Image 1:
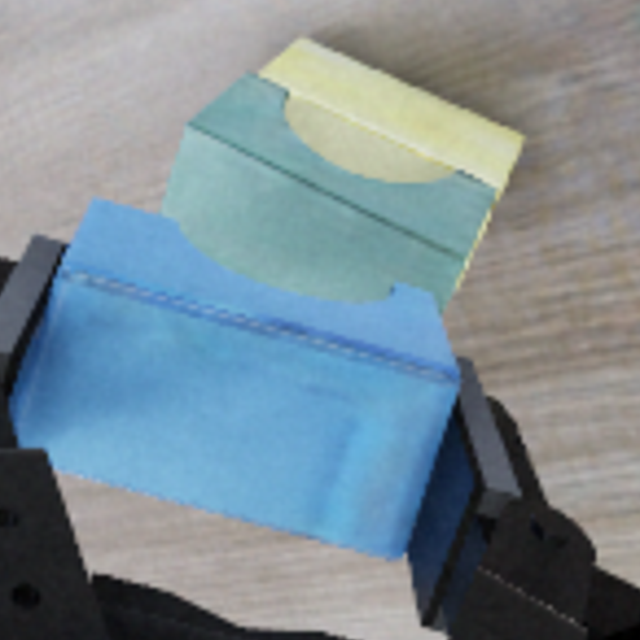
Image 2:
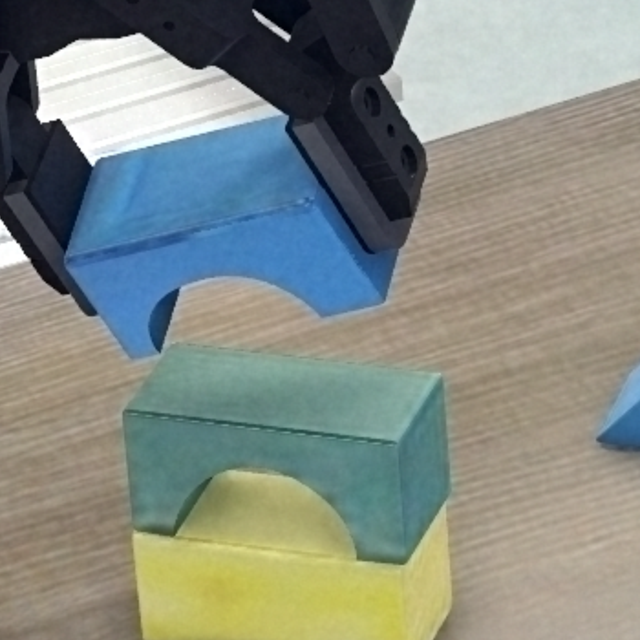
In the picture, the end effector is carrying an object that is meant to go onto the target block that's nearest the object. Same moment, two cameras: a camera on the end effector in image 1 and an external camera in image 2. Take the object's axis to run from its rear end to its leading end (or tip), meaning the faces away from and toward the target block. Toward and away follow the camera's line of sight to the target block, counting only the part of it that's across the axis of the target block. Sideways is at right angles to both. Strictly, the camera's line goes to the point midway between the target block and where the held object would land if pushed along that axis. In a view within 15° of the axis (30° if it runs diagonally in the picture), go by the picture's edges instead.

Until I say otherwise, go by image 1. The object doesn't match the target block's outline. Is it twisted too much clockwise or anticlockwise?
anticlockwise

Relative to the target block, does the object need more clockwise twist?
Yes.

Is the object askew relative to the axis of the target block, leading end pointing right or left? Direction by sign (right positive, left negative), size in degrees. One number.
-15

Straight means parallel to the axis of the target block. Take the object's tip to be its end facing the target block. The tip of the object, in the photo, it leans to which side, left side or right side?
left

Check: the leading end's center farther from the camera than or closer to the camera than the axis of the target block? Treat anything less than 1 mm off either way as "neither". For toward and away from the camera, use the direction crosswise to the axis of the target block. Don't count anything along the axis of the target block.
neither

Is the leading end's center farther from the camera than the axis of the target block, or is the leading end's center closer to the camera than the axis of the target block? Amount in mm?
0.3 mm closer

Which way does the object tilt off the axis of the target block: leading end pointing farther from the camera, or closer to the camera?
Farther

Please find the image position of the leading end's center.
(239, 325)

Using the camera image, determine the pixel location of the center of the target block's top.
(297, 247)

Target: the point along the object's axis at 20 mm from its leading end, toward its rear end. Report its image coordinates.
(237, 383)

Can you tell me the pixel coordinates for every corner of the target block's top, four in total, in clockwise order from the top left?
(182, 118), (466, 259), (414, 380), (149, 237)

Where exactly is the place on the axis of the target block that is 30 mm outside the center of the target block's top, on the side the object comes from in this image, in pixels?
(229, 336)

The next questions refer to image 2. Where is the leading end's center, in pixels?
(272, 279)

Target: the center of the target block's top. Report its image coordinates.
(282, 390)

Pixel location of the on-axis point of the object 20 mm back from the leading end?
(224, 214)

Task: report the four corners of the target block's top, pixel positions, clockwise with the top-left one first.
(169, 338), (444, 370), (399, 444), (119, 411)

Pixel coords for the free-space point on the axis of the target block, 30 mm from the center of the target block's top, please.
(272, 265)

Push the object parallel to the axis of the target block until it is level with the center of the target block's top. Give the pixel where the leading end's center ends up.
(281, 391)

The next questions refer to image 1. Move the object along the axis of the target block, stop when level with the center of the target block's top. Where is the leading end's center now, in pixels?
(298, 247)
